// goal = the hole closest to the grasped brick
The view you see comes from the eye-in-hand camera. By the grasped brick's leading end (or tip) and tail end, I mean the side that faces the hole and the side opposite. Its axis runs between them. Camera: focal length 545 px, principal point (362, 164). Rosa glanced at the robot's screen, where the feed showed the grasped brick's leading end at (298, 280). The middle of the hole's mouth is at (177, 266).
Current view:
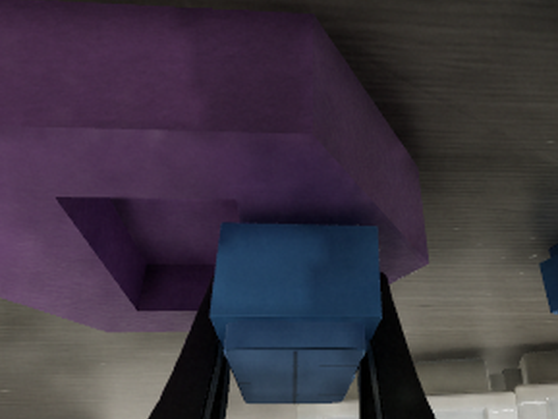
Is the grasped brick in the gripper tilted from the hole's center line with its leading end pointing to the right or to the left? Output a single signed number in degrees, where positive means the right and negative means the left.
1
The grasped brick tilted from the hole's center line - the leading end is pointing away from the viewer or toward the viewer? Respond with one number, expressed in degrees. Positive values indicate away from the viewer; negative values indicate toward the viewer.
-1
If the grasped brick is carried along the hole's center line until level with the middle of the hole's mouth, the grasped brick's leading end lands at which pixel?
(299, 271)
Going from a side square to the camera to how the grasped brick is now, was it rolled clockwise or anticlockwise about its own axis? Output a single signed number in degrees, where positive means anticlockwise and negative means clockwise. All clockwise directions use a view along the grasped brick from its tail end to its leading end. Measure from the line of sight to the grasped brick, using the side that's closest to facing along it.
0
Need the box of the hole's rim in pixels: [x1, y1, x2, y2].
[54, 196, 256, 311]
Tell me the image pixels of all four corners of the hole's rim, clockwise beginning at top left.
(54, 196), (236, 199), (256, 310), (137, 311)
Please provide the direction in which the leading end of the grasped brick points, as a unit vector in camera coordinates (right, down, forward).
[-0.03, -0.84, 0.54]
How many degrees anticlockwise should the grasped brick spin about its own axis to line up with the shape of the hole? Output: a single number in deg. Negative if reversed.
0
